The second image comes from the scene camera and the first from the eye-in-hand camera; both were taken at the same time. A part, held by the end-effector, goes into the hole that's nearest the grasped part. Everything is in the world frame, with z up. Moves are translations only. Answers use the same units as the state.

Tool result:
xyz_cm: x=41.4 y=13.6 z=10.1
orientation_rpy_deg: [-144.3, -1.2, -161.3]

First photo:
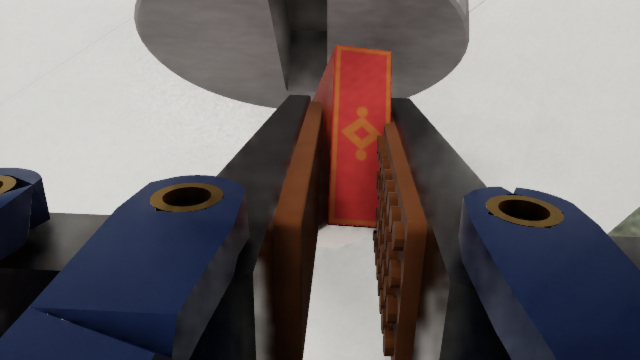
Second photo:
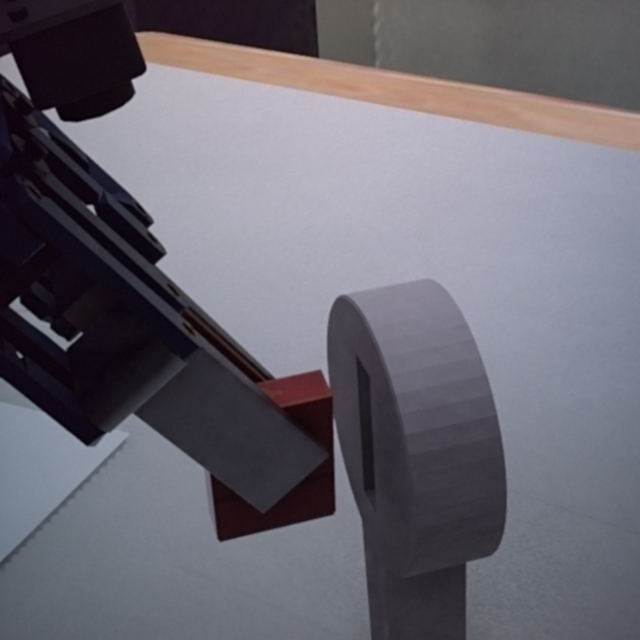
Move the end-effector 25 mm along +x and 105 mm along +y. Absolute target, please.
x=43.9 y=24.1 z=10.1
